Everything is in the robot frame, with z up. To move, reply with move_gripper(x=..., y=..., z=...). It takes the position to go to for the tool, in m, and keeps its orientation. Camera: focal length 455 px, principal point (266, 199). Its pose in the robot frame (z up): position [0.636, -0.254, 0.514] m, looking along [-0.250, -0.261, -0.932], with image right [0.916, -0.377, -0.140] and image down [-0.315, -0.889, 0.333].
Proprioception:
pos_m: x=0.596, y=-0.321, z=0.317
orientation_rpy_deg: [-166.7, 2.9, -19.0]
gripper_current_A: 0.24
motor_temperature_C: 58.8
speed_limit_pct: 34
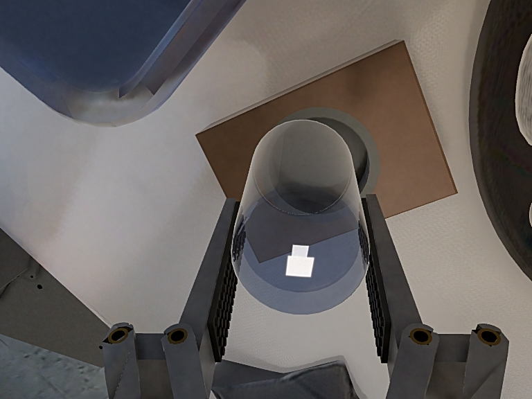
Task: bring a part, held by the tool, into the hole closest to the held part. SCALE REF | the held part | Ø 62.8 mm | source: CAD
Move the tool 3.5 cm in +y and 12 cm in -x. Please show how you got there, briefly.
Now at x=0.596, y=-0.321, z=0.317
Move by x=-0.120, y=0.035, z=0.000
x: 0.596 - 0.120 = 0.476
y: -0.321 + 0.035 = -0.286
z: 0.317 + 0.000 = 0.317
Answer: move_gripper(x=0.476, y=-0.286, z=0.317)

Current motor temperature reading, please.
58.8 C

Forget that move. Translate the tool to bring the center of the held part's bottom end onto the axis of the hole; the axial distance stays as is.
move_gripper(x=0.605, y=-0.325, z=0.317)
